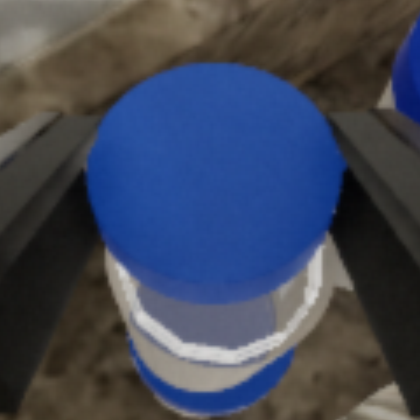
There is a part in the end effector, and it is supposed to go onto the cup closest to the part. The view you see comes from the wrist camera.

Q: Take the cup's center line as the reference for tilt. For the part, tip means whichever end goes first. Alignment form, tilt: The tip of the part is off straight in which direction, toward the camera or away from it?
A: The tip is off straight by 4° toward the camera.

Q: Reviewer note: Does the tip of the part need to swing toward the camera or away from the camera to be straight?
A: The tip needs to swing 4° away from the camera.

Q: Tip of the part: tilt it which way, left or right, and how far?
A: 5° to the left

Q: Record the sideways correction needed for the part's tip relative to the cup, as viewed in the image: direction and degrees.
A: Left, 5°

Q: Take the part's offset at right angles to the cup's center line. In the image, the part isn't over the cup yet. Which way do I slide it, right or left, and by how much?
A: Right, 4.4 mm

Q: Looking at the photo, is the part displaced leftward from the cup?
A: Yes

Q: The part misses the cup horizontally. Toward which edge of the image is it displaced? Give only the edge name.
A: left

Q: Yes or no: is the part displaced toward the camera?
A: No

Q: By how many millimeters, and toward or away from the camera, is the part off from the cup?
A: 10.8 mm away from the camera.

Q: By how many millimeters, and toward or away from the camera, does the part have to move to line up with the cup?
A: 10.8 mm toward the camera.
